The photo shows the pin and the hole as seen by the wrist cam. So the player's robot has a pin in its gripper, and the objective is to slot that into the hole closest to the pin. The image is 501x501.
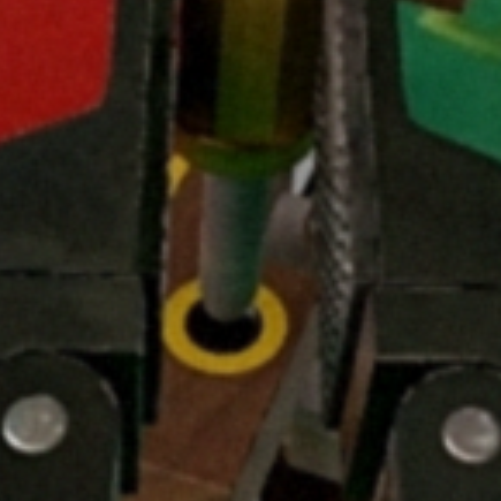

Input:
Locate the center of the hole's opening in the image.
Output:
(224, 323)
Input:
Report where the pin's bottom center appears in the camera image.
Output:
(226, 307)
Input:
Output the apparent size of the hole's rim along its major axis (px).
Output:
70 px
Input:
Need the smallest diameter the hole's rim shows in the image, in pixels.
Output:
54 px
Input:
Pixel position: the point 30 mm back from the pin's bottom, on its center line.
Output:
(245, 78)
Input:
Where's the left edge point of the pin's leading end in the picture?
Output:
(201, 306)
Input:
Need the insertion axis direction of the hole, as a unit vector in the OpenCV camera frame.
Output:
[-0.12, 0.75, 0.66]
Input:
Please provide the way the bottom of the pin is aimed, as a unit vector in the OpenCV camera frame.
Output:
[-0.13, 0.77, 0.62]
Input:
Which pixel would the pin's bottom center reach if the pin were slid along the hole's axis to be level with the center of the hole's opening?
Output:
(224, 342)
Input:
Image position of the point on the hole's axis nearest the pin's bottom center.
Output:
(226, 288)
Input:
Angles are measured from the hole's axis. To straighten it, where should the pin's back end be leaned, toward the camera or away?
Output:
It should be leaned toward the camera.
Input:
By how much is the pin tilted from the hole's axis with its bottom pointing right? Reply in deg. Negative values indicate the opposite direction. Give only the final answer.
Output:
-0.8
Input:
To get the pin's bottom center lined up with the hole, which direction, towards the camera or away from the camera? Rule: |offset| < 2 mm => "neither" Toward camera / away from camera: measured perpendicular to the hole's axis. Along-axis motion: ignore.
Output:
Away
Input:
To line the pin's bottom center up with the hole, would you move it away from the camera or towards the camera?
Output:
Away
